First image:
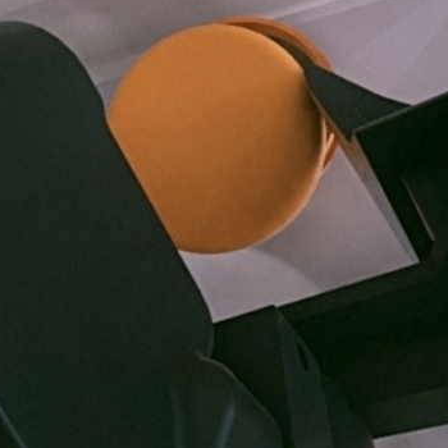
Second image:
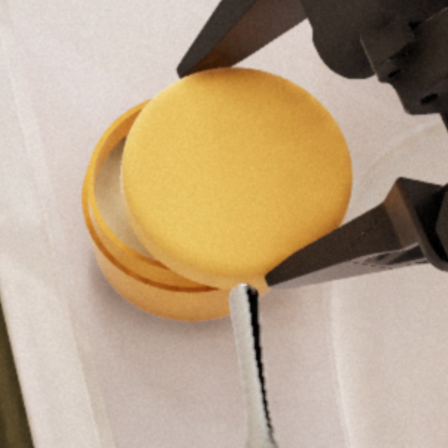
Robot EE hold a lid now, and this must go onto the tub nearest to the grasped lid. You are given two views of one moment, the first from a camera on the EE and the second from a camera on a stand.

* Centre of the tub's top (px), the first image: (235, 104)
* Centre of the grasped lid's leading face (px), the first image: (213, 138)
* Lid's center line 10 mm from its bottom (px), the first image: (202, 134)
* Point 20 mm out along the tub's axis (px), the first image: (222, 86)
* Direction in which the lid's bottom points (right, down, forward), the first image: [0.43, 0.19, 0.88]
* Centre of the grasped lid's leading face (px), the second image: (235, 184)
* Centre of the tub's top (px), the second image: (191, 180)
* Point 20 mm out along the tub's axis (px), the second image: (191, 147)
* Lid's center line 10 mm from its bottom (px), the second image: (237, 171)
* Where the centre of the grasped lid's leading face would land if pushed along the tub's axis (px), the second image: (235, 195)
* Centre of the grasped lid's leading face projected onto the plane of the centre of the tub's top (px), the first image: (218, 143)

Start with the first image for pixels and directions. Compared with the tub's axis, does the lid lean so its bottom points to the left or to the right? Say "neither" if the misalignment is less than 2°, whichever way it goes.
Right

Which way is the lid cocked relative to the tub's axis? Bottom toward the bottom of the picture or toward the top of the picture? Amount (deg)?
Up, 4°

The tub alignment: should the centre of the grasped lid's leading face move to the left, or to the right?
Right

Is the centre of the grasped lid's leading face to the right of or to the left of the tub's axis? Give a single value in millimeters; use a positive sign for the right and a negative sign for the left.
-6.6

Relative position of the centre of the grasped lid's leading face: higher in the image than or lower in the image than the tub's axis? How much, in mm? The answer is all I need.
Lower, 13.4 mm
